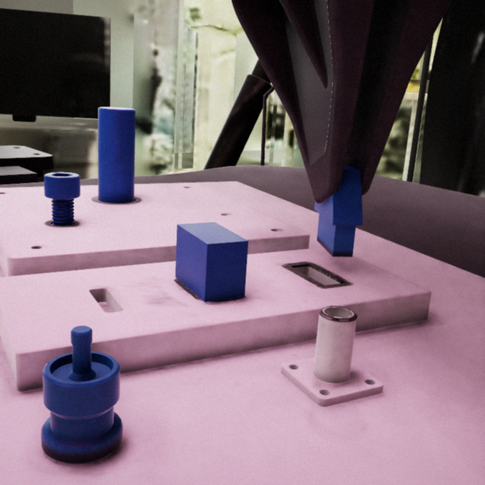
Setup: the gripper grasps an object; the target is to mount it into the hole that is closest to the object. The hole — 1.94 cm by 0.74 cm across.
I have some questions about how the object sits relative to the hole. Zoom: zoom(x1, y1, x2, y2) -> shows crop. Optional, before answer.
zoom(240, 150, 390, 300)
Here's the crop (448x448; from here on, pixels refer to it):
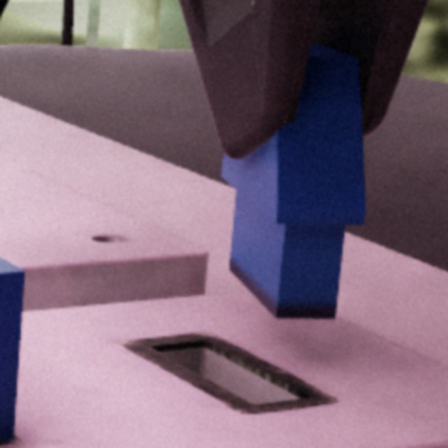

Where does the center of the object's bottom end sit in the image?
[279, 293]

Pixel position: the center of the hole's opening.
[227, 370]

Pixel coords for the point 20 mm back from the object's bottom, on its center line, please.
[297, 111]

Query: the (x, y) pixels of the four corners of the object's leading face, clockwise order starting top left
[228, 269], [283, 270], [335, 318], [276, 318]

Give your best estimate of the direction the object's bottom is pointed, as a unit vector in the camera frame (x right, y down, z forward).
[-0.05, 0.96, 0.27]

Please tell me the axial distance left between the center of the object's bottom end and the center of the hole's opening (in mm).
5.6 mm

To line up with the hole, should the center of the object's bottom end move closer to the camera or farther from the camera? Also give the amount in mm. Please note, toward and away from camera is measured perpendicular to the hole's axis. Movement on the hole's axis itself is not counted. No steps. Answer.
closer, 11.7 mm

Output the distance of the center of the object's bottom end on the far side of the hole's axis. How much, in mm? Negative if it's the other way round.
11.7

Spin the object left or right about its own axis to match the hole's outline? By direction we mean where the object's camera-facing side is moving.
right

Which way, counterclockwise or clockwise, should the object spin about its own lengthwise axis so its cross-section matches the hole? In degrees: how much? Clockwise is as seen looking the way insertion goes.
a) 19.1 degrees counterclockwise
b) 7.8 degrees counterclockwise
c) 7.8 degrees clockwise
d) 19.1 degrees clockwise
a
